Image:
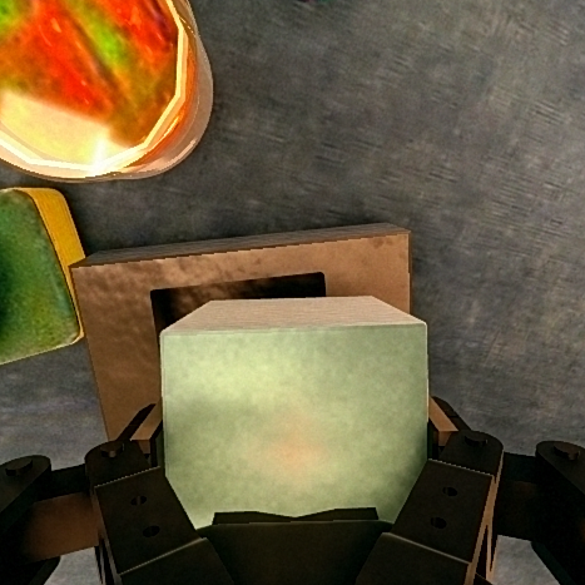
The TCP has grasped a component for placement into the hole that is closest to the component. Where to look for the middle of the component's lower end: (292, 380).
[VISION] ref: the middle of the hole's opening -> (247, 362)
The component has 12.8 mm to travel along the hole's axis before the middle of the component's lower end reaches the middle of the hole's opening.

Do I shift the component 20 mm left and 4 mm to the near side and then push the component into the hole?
No. Swing the component's rear end 4° right and 11° to the far side, pivoting on its leading end. Turn it 4° counterclockwise, as seen from its rear end. Then make that move, and slide it straight in.
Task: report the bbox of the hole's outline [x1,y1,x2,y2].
[147, 271, 335, 447]
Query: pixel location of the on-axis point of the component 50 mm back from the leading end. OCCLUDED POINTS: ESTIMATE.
(293, 425)
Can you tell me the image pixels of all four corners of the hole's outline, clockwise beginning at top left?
(147, 290), (324, 271), (335, 426), (176, 447)
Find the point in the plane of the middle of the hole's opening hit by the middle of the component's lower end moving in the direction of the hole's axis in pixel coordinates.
(290, 367)
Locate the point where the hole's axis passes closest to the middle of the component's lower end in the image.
(246, 375)
